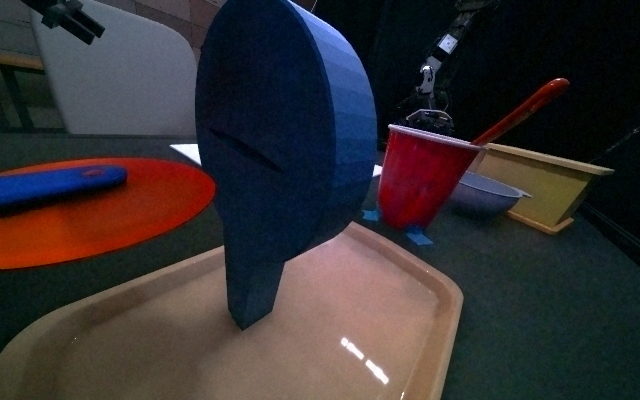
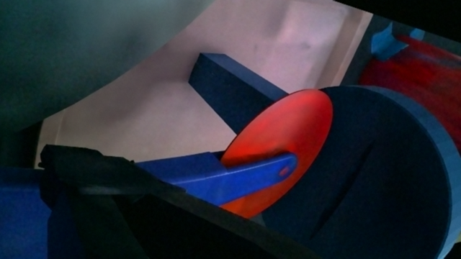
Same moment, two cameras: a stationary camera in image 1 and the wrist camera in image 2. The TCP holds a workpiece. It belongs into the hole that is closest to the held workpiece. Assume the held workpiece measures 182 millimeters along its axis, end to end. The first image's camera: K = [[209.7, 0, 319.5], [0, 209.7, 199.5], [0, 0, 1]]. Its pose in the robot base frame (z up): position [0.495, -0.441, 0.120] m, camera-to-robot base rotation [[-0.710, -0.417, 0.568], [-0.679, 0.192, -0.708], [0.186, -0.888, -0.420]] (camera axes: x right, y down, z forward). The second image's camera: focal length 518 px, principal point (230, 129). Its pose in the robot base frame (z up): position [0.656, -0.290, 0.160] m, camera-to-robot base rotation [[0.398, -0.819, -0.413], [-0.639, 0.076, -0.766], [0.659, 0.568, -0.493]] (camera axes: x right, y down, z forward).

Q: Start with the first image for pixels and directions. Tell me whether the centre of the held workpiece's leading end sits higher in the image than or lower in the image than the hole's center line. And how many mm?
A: 10 mm lower
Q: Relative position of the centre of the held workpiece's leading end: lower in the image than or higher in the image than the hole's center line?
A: lower
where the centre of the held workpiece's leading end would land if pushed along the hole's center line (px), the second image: (326, 151)
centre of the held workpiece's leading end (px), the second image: (317, 153)
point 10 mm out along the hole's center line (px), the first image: (210, 147)
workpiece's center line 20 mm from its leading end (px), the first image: (144, 186)
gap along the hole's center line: 7 mm
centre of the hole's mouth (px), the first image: (239, 146)
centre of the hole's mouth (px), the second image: (340, 192)
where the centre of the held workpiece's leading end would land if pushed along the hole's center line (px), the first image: (226, 174)
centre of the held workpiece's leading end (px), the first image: (209, 176)
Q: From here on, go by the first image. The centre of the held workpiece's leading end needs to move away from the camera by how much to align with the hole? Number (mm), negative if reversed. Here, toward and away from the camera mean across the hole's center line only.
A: -14
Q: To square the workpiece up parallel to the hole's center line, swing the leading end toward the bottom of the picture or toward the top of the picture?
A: down
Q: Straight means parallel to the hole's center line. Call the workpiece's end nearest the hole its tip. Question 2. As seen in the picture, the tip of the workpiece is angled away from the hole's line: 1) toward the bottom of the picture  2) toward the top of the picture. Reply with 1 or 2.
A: 2
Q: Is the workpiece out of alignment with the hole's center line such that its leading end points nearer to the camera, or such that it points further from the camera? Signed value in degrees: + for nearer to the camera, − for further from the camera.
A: 2
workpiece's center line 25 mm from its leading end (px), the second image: (280, 157)
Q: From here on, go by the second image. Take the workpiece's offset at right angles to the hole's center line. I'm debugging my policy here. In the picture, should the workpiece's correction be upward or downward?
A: Downward
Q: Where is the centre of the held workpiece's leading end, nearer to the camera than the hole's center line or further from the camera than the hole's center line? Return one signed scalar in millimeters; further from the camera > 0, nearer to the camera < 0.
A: 1
